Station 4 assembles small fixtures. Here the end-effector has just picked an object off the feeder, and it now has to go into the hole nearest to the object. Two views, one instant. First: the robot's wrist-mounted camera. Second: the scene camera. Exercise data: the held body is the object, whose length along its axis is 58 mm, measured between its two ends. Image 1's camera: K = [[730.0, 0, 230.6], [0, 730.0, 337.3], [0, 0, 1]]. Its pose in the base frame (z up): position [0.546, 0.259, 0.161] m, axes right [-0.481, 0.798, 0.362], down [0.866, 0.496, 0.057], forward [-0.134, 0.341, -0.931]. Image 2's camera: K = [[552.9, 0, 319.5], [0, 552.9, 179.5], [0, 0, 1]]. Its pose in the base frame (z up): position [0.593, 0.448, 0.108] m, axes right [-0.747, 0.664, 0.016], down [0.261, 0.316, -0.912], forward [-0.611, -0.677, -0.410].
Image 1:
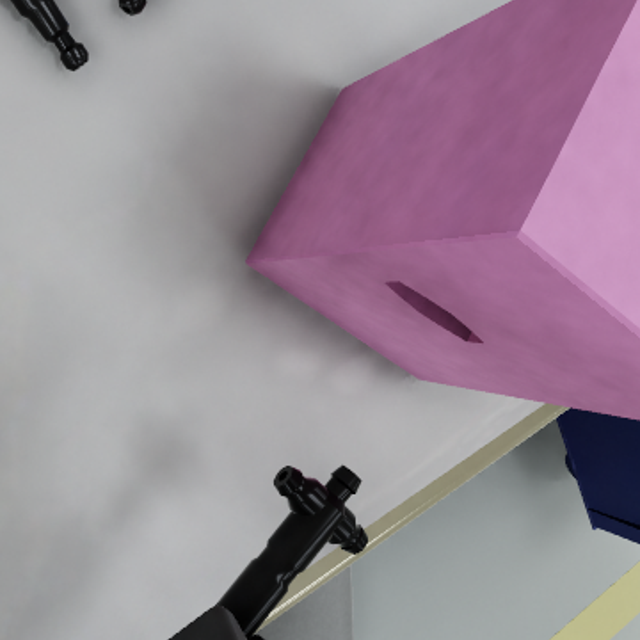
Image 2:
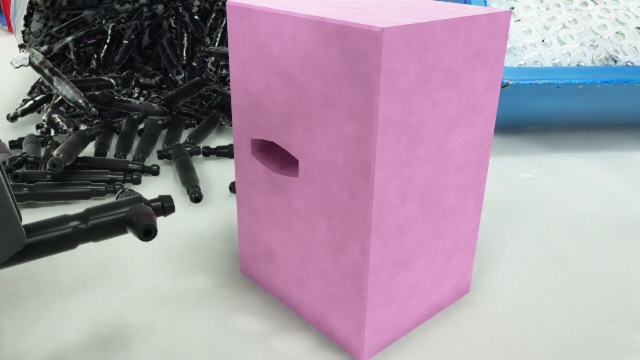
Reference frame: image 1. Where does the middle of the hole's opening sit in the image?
(434, 313)
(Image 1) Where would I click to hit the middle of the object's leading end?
(351, 472)
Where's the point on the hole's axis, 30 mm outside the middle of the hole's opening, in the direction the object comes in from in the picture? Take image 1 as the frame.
(359, 458)
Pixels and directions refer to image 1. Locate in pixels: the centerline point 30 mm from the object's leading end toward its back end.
(246, 604)
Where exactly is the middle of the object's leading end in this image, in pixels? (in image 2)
(172, 203)
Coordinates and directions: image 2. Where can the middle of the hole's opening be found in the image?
(273, 157)
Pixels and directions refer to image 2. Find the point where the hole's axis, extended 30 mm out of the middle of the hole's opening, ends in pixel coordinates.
(177, 186)
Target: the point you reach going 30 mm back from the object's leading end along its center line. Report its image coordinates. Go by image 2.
(38, 239)
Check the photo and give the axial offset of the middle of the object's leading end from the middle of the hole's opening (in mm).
32.7 mm
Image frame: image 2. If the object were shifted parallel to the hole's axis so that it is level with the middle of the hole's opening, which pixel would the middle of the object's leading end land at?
(278, 169)
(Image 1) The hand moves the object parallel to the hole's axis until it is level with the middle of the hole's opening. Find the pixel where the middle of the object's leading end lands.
(431, 318)
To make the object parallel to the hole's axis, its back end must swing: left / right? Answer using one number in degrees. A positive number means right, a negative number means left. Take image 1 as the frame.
+11
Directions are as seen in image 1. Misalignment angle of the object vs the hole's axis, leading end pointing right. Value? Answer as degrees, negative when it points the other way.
+11
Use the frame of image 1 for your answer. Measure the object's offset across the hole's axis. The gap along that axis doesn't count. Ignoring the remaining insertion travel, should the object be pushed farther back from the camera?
No.
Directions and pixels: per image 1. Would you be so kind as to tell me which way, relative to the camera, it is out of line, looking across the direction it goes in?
Away from the camera
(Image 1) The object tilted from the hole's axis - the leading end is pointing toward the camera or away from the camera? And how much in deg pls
Away, 3°
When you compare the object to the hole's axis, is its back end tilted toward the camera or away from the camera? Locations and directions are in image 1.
Toward
